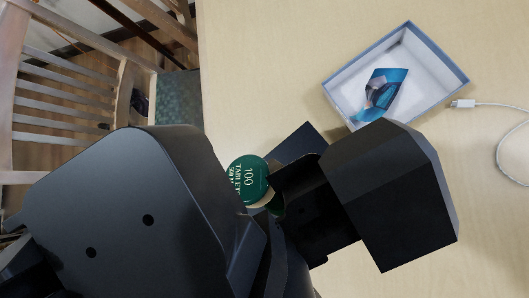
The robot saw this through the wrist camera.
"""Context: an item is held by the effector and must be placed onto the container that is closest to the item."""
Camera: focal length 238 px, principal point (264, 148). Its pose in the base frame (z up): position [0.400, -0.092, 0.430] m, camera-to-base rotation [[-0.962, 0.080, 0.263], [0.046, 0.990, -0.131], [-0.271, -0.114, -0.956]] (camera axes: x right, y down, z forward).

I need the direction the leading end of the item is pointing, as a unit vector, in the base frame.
[-0.10, 0.25, -0.96]
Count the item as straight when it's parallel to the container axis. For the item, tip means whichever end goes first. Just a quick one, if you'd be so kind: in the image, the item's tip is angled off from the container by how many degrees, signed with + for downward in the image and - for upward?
+14°
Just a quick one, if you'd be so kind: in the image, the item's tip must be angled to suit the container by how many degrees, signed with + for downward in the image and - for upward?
-14°
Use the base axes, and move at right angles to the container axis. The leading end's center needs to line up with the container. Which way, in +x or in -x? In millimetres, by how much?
10.2 mm -x
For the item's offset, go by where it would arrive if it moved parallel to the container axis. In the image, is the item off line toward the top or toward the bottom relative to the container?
Toward the top
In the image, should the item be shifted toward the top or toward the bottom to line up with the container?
Toward the bottom
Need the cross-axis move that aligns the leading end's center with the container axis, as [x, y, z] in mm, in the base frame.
[-10.2, 10.2, 0.0]
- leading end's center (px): (254, 183)
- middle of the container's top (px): (276, 193)
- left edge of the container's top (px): (260, 193)
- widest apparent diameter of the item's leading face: 49 px
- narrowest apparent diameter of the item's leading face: 43 px
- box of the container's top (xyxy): [260, 176, 292, 210]
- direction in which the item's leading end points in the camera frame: [0.37, 0.34, 0.86]
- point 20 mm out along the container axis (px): (270, 195)
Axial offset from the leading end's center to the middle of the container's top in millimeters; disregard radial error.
Can't tell exactly when looking along the axis: probably 13 to 37 mm. A look from the side would settle it.
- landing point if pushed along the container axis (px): (265, 182)
